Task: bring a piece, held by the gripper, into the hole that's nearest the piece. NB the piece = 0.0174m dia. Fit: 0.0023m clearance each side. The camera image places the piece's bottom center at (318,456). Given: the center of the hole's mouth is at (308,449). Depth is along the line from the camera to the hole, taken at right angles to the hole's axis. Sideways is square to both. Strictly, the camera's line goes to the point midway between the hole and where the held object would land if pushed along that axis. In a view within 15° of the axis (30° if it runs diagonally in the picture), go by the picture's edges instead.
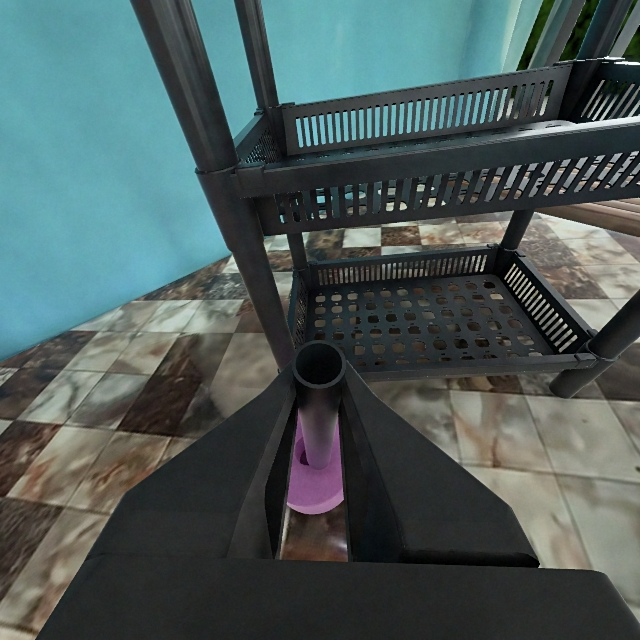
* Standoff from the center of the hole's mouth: 4 mm
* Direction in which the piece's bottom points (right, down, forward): [0.00, 0.61, 0.79]

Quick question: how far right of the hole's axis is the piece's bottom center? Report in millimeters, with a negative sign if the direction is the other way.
5
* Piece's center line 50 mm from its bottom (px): (318,438)

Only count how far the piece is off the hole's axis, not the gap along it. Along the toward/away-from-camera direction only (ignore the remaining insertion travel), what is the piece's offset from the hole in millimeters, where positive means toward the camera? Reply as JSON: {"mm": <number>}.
{"mm": 9}

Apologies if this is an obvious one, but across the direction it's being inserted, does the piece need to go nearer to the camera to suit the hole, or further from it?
further
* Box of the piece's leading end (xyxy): [306, 443, 330, 470]
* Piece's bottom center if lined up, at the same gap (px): (307,447)

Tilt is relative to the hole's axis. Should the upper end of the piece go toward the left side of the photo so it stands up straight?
Yes

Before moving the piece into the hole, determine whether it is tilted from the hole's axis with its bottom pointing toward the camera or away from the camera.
Away

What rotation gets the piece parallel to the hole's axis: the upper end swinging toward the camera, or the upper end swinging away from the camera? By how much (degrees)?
Away, 8°
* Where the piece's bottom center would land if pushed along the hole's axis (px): (319,458)
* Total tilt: 9°
